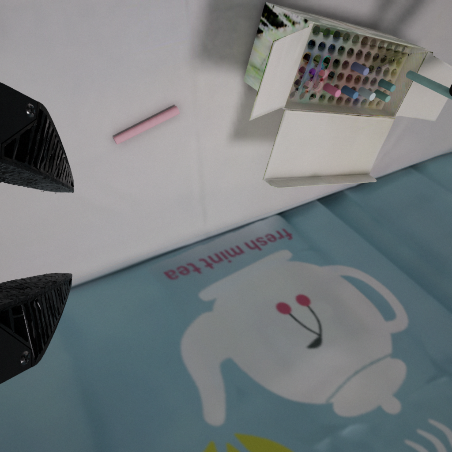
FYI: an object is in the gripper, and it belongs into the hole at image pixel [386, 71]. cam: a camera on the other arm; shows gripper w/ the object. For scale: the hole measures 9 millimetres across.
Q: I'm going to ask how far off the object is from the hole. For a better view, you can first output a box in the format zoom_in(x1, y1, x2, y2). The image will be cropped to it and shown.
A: zoom_in(340, 10, 440, 110)
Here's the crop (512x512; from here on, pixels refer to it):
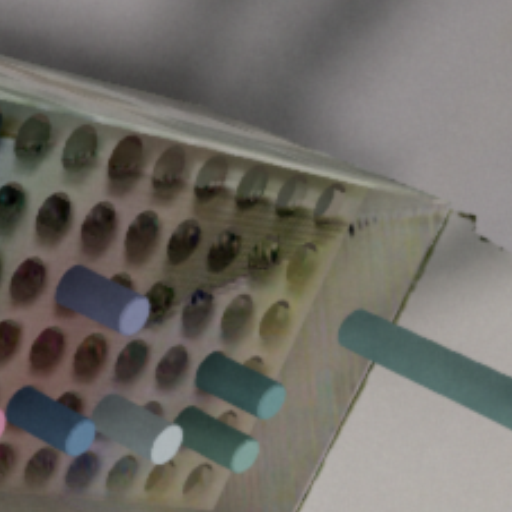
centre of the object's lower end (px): (350,327)
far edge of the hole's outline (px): (247,319)
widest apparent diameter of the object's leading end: 42 px
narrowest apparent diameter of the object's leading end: 21 px
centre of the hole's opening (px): (236,314)
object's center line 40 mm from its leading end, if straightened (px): (507,397)
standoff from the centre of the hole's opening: 25.7 mm
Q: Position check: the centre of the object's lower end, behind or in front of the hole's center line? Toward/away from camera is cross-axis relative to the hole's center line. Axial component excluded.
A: behind
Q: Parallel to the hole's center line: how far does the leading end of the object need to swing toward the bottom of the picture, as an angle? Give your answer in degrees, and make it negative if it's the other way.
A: 1
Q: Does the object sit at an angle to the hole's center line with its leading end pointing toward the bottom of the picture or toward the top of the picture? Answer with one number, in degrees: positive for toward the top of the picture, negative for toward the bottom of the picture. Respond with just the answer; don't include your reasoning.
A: 1
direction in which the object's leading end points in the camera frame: [-0.47, -0.60, 0.64]
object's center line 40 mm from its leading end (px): (504,400)
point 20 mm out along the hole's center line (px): (305,346)
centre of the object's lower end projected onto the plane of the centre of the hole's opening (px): (259,285)
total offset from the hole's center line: 7.3 mm
